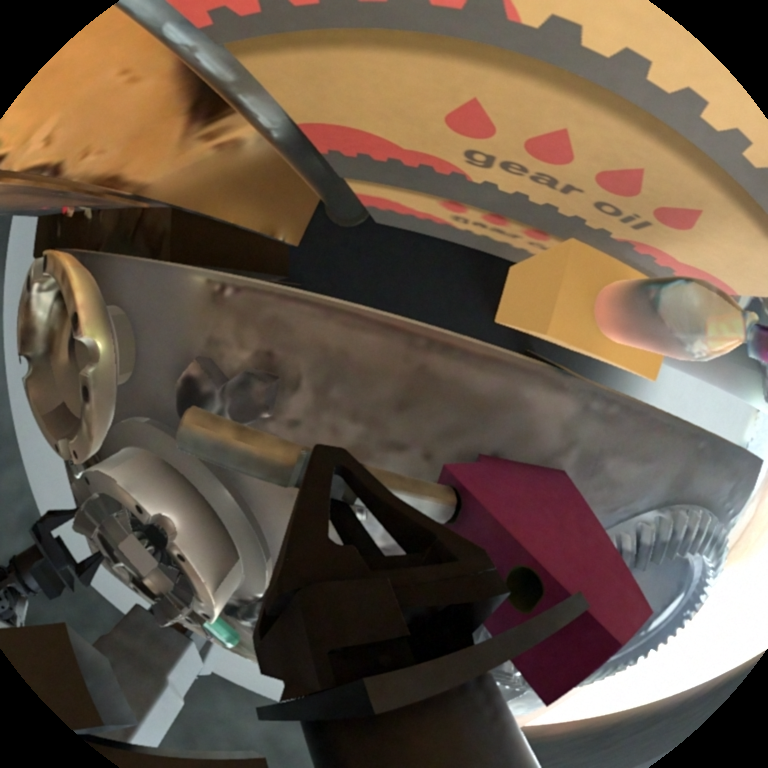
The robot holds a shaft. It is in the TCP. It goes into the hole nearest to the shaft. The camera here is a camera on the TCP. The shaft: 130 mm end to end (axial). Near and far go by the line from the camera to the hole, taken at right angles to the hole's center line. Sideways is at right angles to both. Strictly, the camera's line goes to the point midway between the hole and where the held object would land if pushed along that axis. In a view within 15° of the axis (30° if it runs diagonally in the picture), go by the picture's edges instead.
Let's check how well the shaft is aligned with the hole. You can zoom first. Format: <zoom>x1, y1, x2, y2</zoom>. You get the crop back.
<zoom>310, 390, 530, 610</zoom>
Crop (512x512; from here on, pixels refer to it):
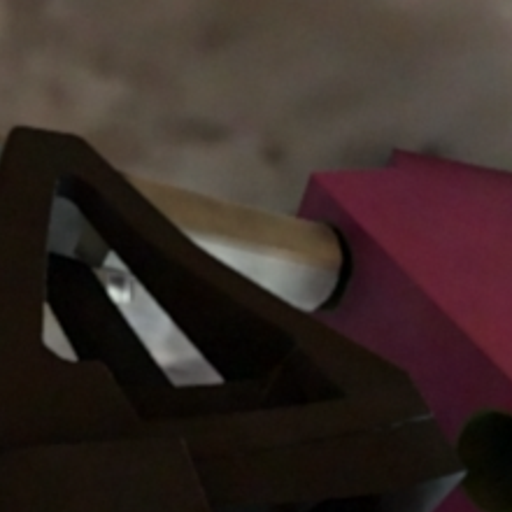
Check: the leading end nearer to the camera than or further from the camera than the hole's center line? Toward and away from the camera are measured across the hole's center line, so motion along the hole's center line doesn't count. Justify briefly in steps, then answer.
Leading end at (317, 268), hole at (324, 266)
Gap along the axis ≈ 3.6 mm
Pushed straight in, it lands at (330, 267)
Its miss has a component of 5.3 px nearer to the camera
Scale that way ≈ 2.59 px/mm
Offset = 5.3 / 2.59 = 2.0 mm
Answer: nearer
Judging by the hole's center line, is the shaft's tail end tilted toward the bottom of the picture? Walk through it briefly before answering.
Leading end at (317, 268)
50 mm back along its center line: (107, 219)
If it were straight, that would be at (101, 286)
The difference has a component of 66.4 px toward the top of the picture
At about 5.09 px/mm, that's 66.4 / 5.09 = 13.0 mm
Its tail end leans asin(13.0 / 50) = 15° that way, so its leading end points toward the bottom of the picture
Answer: no
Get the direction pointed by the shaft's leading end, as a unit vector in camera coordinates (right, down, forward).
[0.89, 0.34, 0.30]
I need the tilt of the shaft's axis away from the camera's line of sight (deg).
55
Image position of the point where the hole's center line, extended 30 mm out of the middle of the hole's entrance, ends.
(206, 278)
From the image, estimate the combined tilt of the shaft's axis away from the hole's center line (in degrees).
15
